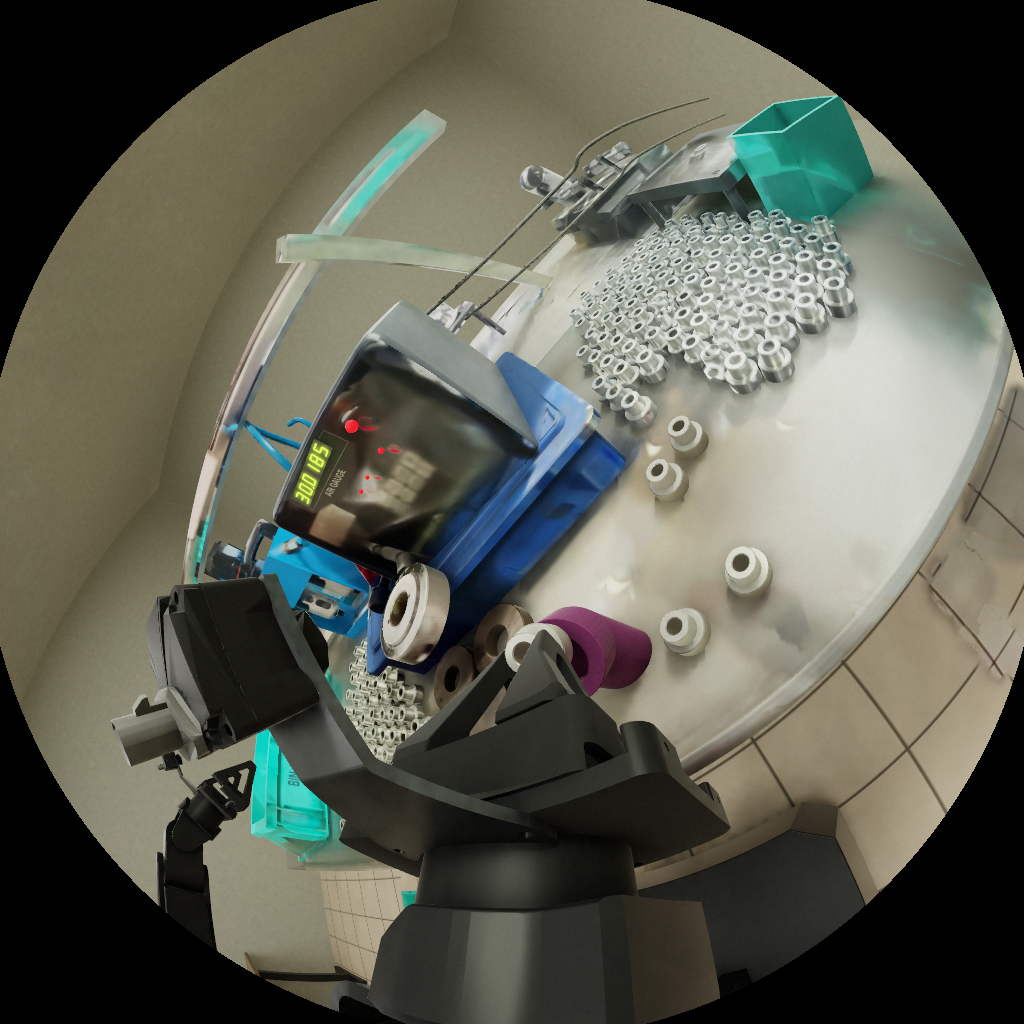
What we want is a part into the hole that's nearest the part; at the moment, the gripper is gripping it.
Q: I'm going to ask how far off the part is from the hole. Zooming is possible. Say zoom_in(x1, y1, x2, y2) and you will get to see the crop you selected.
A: zoom_in(490, 570, 640, 720)
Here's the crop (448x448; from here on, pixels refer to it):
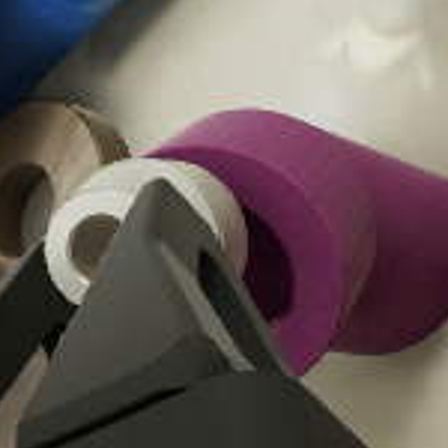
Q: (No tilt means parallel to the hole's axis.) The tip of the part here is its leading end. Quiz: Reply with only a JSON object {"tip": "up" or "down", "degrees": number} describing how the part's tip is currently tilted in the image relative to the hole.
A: {"tip": "down", "degrees": 16}
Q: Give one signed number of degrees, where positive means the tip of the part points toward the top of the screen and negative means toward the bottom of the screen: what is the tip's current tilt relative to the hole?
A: -16
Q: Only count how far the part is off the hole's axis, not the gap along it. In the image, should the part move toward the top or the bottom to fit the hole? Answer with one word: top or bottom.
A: bottom
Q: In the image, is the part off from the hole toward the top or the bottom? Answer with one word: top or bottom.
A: top
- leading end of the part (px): [165, 244]
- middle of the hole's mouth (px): [206, 278]
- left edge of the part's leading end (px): [89, 232]
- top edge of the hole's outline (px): [209, 194]
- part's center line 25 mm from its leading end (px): [103, 250]
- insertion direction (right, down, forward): [0.44, 0.02, 0.90]
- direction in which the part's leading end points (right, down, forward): [0.46, 0.30, 0.84]
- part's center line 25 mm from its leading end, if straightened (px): [105, 296]
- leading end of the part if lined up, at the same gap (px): [193, 292]
